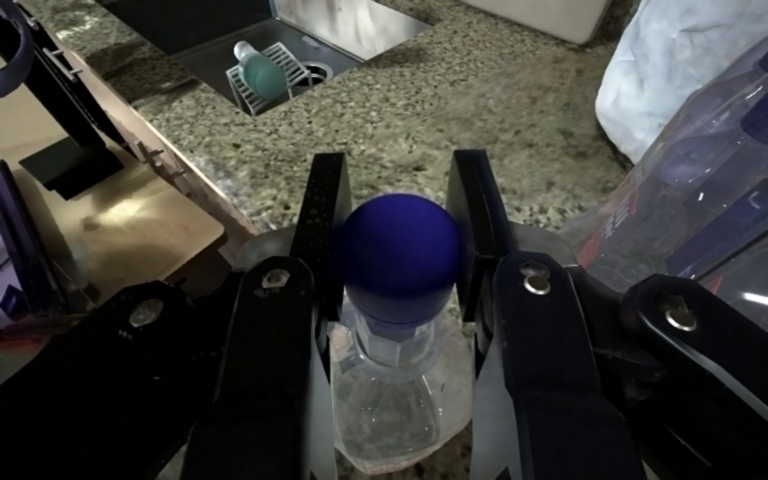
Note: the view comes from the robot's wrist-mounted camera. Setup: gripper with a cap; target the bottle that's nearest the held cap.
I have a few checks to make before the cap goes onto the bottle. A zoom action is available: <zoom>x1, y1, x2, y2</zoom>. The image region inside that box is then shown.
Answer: <zoom>310, 190, 510, 390</zoom>
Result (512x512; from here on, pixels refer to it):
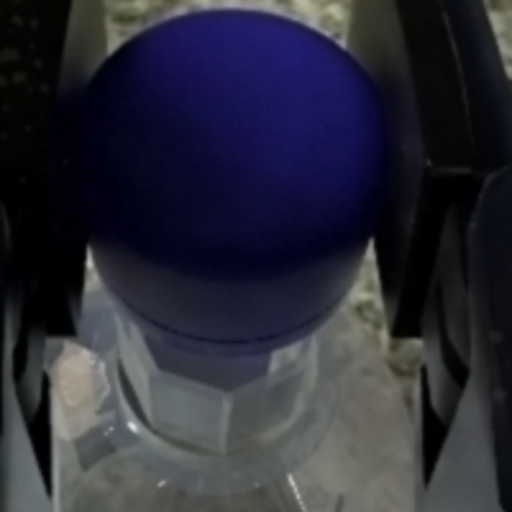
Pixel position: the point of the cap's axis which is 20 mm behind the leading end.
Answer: [233, 116]
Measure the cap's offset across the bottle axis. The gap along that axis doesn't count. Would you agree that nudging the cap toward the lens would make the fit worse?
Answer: No
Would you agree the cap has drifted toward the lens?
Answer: No
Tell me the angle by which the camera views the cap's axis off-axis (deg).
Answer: 29°
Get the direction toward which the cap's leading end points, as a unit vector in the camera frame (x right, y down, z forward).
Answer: [0.01, 0.58, 0.81]
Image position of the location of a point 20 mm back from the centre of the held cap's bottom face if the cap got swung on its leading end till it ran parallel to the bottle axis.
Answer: [235, 115]
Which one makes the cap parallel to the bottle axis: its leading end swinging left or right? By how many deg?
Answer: Left, 1°
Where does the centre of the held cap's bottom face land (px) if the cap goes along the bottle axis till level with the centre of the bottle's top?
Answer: [222, 271]
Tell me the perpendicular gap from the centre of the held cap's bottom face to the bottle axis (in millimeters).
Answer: 3.8 mm
